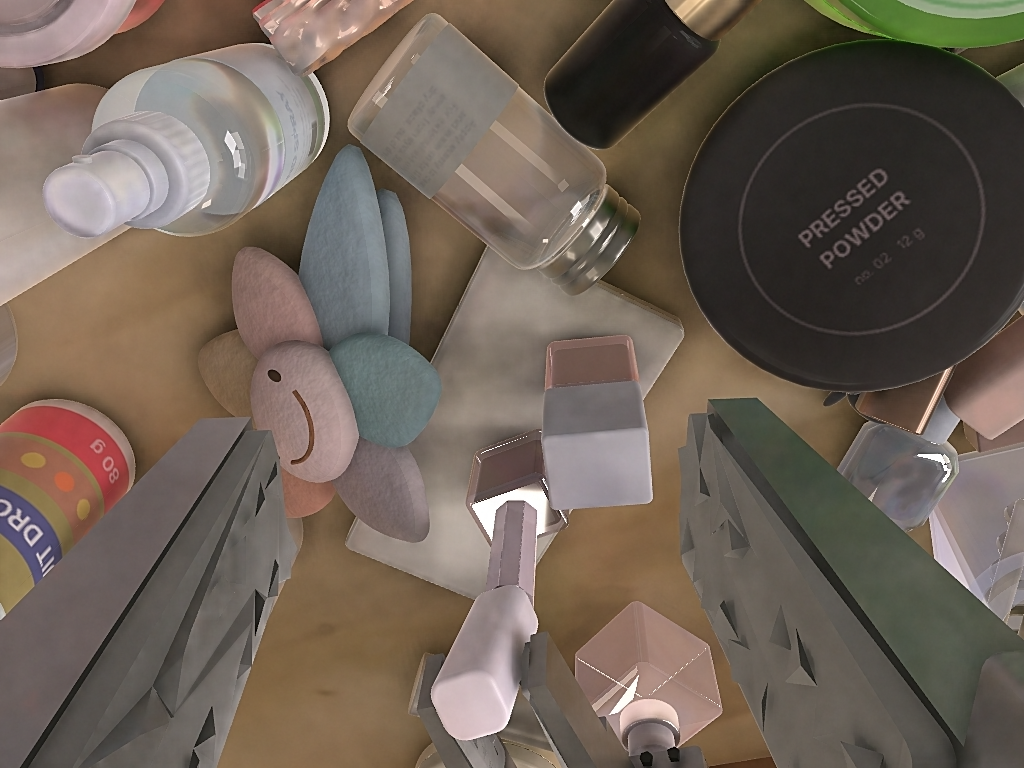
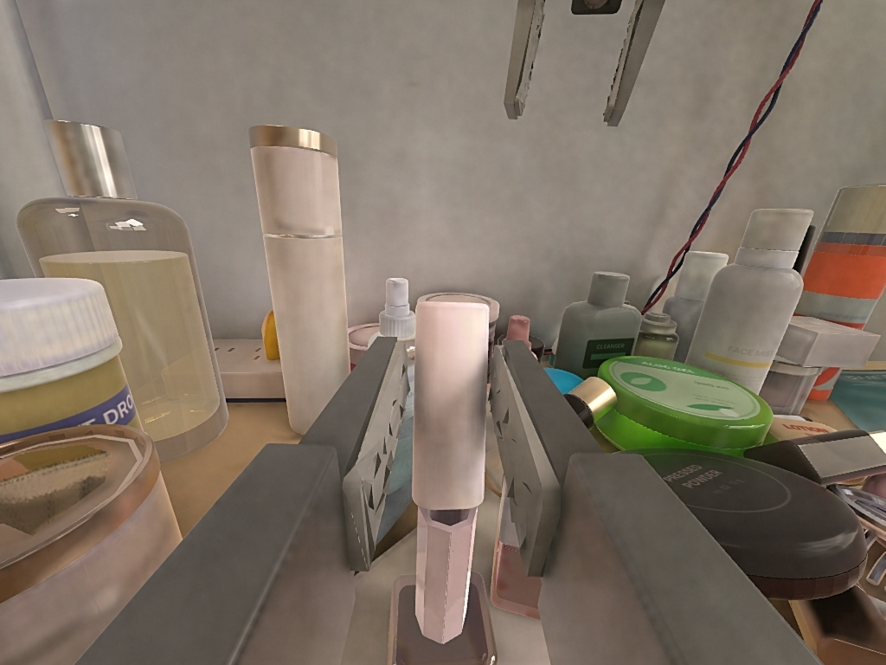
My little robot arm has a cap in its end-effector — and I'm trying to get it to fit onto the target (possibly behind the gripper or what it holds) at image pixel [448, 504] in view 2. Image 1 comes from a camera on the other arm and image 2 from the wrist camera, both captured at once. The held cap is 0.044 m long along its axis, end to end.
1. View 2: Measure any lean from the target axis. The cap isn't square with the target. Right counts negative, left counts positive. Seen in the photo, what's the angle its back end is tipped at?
2°
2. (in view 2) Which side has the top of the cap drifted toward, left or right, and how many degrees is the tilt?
Left, 2°
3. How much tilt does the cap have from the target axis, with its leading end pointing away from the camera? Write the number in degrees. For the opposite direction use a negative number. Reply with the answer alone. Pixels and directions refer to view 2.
-17
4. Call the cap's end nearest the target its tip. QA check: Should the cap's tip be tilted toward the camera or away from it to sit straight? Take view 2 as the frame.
The tip should be tilted 17° away from the camera.
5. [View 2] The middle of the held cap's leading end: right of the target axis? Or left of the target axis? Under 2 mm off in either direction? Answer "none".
none
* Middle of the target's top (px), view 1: (509, 604)
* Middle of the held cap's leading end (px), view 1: (505, 614)
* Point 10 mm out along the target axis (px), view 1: (506, 630)
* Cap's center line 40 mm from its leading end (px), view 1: (472, 698)
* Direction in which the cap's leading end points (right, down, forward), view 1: [0.18, -0.20, 0.96]
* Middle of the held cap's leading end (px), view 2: (446, 490)
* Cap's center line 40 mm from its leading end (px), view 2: (450, 319)
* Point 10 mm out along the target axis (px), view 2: (450, 471)
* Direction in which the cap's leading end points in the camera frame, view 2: [-0.02, 1.00, 0.04]
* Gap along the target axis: 4.1 mm
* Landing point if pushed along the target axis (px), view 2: (445, 503)
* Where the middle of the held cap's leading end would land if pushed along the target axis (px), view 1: (507, 603)
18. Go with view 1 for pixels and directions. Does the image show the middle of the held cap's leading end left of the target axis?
Yes
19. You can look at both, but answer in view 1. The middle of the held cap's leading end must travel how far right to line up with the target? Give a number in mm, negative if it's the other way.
0.6
